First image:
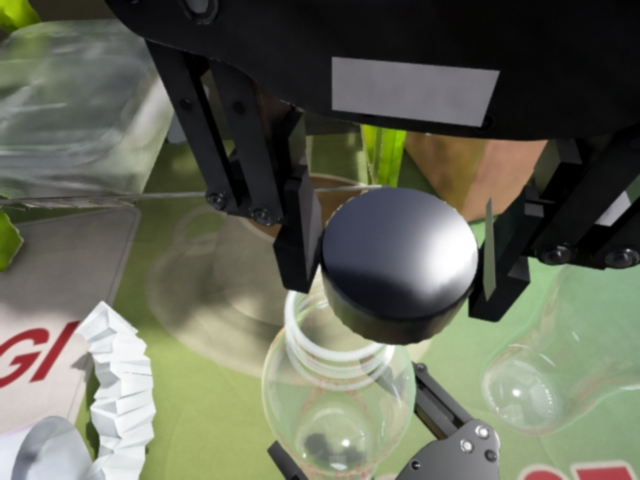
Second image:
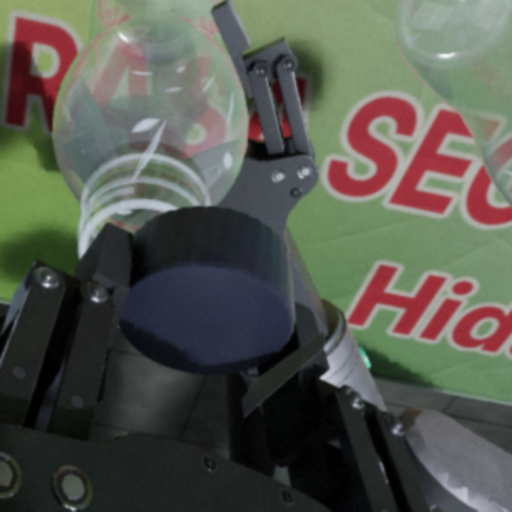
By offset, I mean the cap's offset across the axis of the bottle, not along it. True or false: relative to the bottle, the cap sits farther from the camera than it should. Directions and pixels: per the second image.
False

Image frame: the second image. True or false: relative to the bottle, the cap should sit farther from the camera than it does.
True

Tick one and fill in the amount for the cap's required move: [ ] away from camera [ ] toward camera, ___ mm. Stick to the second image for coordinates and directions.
Away from camera, 1 mm

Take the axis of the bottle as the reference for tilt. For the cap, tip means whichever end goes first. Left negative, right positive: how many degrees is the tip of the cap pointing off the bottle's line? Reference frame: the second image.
4°

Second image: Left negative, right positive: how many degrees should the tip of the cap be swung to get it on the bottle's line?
-4°

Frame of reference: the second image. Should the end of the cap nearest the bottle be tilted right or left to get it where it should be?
left

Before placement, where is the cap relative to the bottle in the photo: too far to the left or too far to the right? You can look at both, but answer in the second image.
It's too far to the right.

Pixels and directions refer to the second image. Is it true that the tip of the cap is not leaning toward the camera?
No

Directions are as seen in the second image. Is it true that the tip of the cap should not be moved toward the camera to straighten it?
Yes
